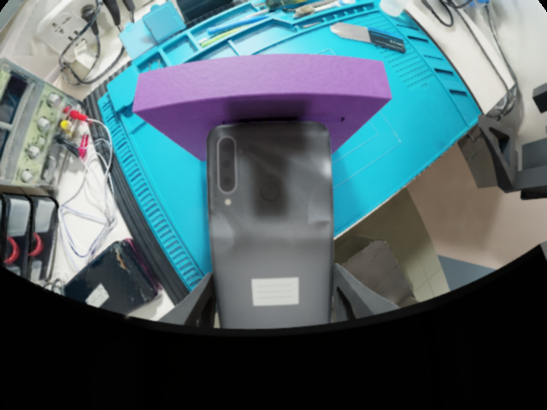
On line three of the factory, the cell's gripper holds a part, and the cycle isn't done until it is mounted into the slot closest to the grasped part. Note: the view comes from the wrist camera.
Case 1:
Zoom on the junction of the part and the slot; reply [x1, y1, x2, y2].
[90, 70, 420, 400]
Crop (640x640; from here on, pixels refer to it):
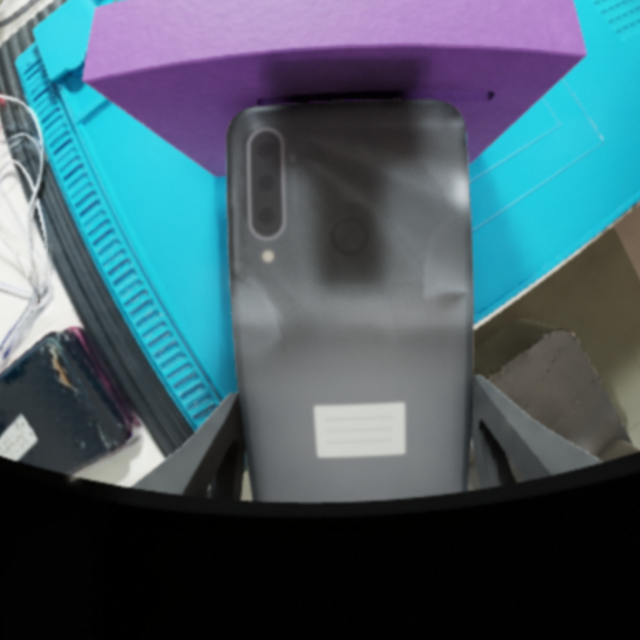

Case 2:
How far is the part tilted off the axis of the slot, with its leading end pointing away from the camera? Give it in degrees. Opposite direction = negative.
-4

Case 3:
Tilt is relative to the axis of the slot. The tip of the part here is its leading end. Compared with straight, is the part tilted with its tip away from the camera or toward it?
It's tilted with its tip toward the camera.

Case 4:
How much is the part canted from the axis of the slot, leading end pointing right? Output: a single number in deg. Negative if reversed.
1

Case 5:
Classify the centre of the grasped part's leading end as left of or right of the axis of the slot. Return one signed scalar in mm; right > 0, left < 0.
-10

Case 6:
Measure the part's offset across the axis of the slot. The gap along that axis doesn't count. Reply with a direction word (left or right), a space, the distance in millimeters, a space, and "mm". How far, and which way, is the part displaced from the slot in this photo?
left 10 mm

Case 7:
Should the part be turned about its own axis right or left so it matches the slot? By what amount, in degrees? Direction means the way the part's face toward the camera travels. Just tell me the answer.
0°

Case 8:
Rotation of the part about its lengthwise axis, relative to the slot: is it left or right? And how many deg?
0°
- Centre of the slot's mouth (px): (377, 96)
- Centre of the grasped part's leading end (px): (345, 102)
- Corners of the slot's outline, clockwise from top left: (255, 98), (497, 91), (489, 101), (260, 108)
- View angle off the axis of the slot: 67°
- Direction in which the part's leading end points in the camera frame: [-0.04, -1.00, -0.04]
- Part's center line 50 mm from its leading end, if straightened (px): (352, 261)
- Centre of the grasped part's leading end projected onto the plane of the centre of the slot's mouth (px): (344, 97)
